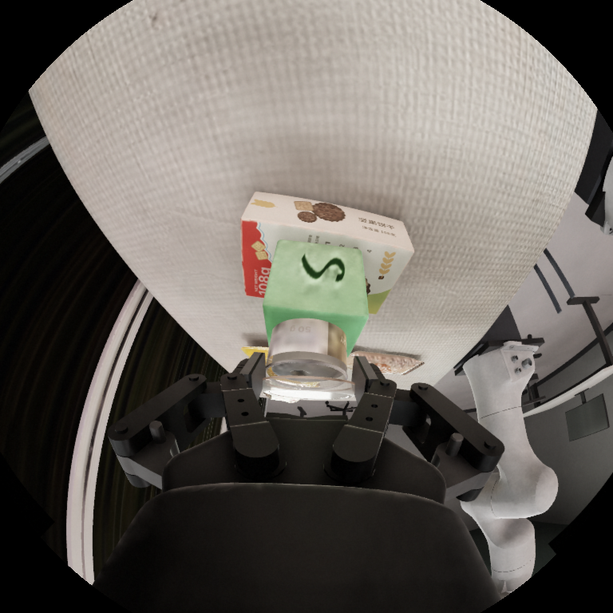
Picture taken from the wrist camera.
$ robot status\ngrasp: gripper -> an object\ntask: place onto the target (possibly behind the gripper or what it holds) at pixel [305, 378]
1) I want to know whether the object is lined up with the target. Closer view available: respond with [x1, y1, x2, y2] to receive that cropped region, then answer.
[230, 290, 390, 450]
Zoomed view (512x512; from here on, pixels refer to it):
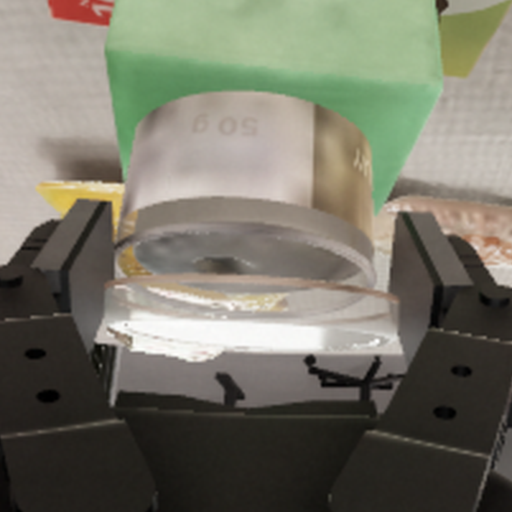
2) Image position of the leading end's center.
(253,301)
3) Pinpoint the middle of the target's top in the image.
(241,282)
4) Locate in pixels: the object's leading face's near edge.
(256,275)
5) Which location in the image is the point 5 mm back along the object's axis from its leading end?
(251,324)
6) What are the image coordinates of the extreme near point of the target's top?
(244,231)
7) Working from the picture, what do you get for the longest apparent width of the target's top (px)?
271 px
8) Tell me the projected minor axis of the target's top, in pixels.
88 px
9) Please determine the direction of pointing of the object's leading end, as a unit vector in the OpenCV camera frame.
[0.06, -0.89, 0.45]
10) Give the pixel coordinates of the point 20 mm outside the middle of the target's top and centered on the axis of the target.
(234,370)
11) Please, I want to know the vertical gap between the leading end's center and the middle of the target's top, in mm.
6.0 mm
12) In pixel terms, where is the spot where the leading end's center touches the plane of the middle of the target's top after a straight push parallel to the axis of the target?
(254,275)
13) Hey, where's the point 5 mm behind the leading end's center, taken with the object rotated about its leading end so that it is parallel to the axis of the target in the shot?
(251,324)
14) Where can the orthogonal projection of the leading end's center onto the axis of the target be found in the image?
(239,308)
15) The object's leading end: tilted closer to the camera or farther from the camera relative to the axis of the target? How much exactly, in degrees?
closer, 9°
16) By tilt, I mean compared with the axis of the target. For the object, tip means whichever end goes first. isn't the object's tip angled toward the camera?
yes
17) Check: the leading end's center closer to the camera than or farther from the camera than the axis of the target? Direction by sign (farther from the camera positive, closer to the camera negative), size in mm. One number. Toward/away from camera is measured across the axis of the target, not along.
-5.7
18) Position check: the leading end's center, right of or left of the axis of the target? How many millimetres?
right, 2.7 mm
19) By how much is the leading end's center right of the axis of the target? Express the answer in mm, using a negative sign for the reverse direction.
2.7
